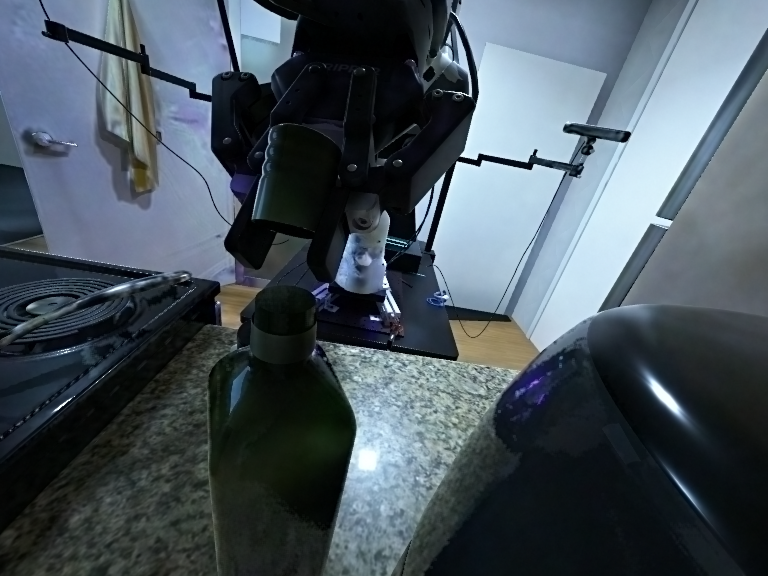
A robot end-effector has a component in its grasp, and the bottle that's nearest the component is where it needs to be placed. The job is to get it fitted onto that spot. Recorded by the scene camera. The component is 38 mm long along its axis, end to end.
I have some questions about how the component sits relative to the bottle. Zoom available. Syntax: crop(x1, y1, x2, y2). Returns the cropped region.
crop(190, 110, 480, 400)
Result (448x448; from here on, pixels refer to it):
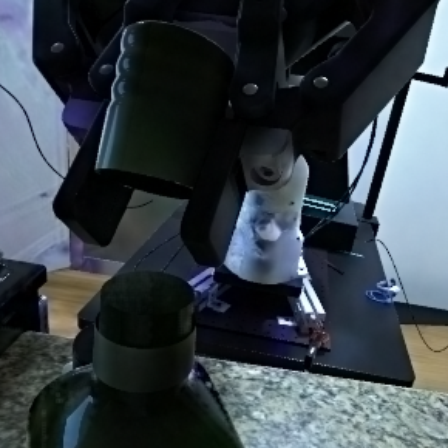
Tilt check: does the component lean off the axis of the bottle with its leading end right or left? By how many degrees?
left, 7°
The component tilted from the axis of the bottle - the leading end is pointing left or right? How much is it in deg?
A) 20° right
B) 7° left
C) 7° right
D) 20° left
B
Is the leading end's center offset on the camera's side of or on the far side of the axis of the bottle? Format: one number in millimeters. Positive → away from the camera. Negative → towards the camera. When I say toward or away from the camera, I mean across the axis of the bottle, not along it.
-0.2
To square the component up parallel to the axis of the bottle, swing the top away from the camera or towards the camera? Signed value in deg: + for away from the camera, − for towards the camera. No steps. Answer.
-26
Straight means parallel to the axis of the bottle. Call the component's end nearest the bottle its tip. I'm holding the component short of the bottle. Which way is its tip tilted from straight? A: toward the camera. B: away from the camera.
A
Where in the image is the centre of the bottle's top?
[149, 291]
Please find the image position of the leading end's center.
[154, 186]
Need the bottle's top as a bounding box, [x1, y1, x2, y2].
[100, 270, 194, 315]
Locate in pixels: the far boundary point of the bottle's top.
[150, 270]
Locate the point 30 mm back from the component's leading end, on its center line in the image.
[175, 80]
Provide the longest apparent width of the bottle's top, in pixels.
94 px
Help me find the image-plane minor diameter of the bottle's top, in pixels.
44 px
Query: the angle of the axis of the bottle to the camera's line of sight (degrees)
60°
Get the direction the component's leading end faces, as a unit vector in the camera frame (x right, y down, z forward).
[-0.19, 0.98, -0.03]
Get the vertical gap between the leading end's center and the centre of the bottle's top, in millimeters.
33.2 mm
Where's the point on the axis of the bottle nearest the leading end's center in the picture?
[155, 186]
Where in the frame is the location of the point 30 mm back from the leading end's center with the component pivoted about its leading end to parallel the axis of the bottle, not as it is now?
[161, 68]
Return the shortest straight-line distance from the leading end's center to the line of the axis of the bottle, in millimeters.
0.3 mm
